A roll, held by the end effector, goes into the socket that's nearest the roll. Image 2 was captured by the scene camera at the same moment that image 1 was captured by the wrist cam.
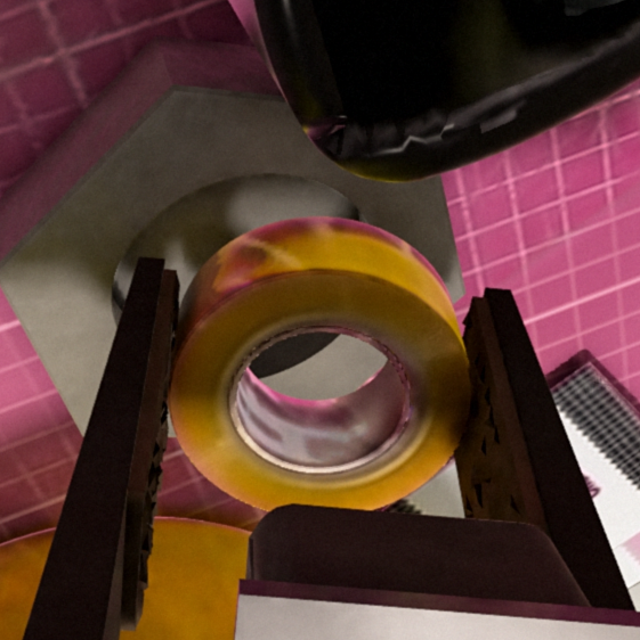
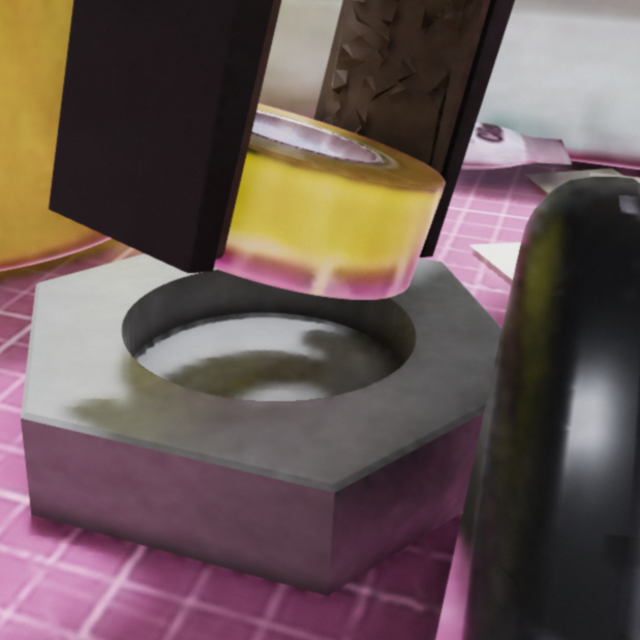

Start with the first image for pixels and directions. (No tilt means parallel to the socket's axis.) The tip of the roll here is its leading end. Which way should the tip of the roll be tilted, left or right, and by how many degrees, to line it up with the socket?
Left, 11 degrees
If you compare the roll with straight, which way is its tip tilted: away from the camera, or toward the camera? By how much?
Away from the camera, 12 degrees
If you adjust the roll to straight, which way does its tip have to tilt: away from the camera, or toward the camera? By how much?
Toward the camera, 12 degrees
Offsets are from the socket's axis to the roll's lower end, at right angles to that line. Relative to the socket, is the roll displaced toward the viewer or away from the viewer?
Toward the viewer
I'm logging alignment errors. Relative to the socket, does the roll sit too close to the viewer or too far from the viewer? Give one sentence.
It sits too close to the viewer.
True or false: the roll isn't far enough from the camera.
True
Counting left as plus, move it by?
7.7 mm
